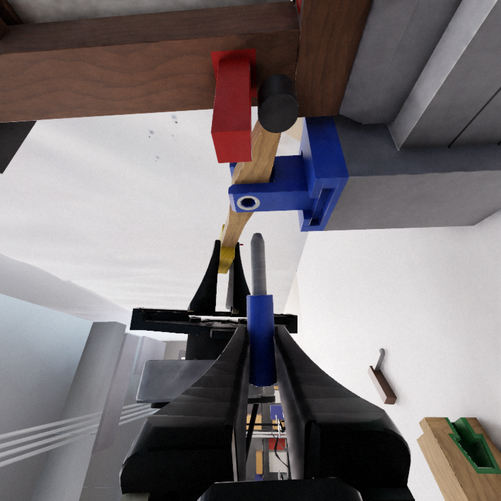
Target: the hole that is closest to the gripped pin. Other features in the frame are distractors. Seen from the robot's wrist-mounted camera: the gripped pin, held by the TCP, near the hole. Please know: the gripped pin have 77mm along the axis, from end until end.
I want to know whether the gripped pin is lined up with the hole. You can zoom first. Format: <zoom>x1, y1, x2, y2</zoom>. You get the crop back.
<zoom>180, 170, 320, 310</zoom>
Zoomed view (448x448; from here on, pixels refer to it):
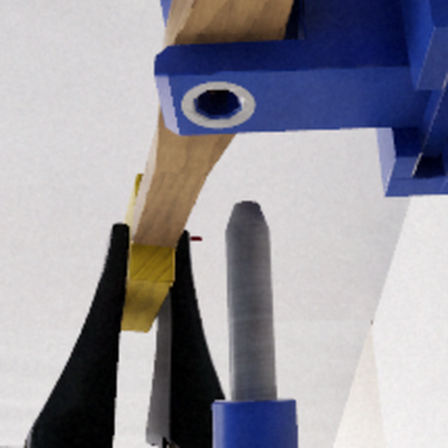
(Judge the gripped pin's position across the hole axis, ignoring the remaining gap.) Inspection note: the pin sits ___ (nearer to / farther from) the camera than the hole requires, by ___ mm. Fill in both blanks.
Nearer to, 6.4 mm
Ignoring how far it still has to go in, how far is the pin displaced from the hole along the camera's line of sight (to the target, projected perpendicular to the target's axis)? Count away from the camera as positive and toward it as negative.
-6.4 mm
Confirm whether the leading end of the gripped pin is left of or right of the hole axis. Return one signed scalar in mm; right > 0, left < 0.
4.9
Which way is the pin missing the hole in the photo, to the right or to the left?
It's missing it to the right.
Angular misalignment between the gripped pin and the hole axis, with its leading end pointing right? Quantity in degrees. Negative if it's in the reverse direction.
0
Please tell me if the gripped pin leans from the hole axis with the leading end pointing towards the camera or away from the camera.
Towards
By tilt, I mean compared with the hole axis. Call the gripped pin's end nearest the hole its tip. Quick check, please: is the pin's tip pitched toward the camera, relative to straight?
Yes
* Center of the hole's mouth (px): (218, 105)
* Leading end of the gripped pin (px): (246, 203)
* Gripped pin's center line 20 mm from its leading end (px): (250, 316)
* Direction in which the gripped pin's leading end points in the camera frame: [-0.03, -0.98, 0.17]
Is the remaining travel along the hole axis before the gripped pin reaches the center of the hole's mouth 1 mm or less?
No
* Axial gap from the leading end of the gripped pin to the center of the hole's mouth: 26.5 mm
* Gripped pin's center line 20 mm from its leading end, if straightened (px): (250, 309)
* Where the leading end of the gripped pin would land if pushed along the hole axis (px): (242, 84)
